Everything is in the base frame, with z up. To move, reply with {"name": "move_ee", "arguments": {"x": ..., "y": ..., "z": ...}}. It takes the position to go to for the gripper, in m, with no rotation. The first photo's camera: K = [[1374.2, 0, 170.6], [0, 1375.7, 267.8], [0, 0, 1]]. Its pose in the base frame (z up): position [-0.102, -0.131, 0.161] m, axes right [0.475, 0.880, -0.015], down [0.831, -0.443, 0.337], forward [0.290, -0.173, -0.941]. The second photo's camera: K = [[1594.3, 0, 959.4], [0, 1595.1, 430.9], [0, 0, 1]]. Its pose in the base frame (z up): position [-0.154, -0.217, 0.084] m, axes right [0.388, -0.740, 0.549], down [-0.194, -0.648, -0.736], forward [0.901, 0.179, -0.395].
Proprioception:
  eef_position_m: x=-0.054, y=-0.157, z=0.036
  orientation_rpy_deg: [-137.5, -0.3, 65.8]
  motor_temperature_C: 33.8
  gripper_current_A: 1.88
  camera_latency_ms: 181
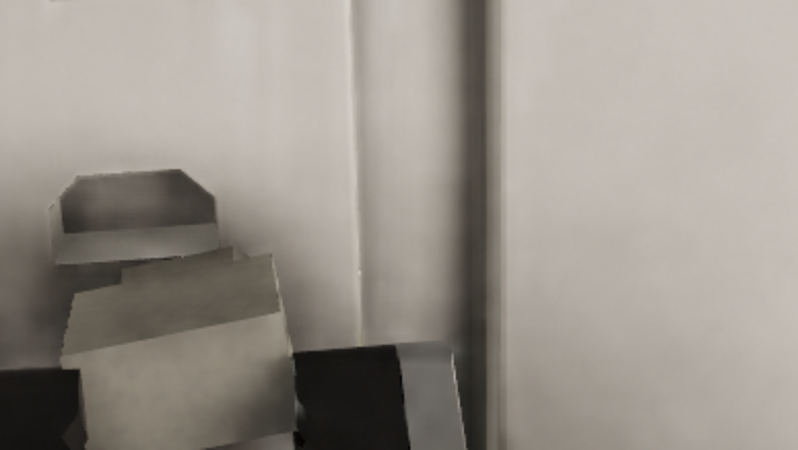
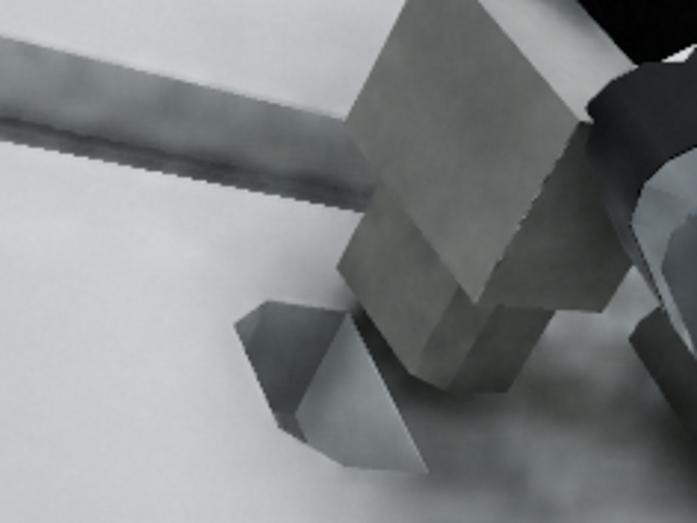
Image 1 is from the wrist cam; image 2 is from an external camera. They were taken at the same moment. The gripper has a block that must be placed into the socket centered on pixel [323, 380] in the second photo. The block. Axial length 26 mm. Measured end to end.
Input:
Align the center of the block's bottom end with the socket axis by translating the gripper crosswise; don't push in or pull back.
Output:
{"name": "move_ee", "arguments": {"x": -0.064, "y": -0.159, "z": 0.036}}
